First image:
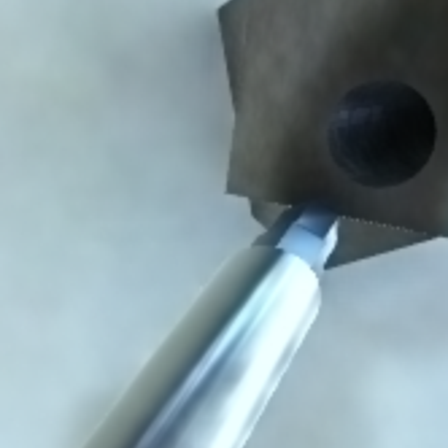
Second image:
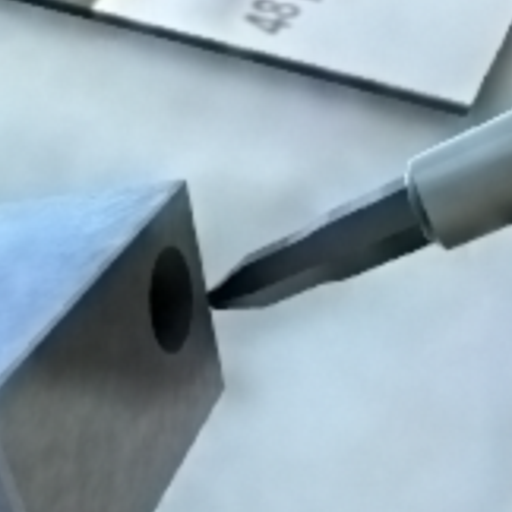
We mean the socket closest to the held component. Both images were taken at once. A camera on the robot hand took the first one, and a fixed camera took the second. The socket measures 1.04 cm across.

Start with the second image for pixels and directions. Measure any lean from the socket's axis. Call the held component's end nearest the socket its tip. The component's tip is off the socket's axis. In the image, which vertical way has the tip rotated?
Down
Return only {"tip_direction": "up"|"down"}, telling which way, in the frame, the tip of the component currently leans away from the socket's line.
{"tip_direction": "down"}
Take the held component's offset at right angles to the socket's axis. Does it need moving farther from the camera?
No.
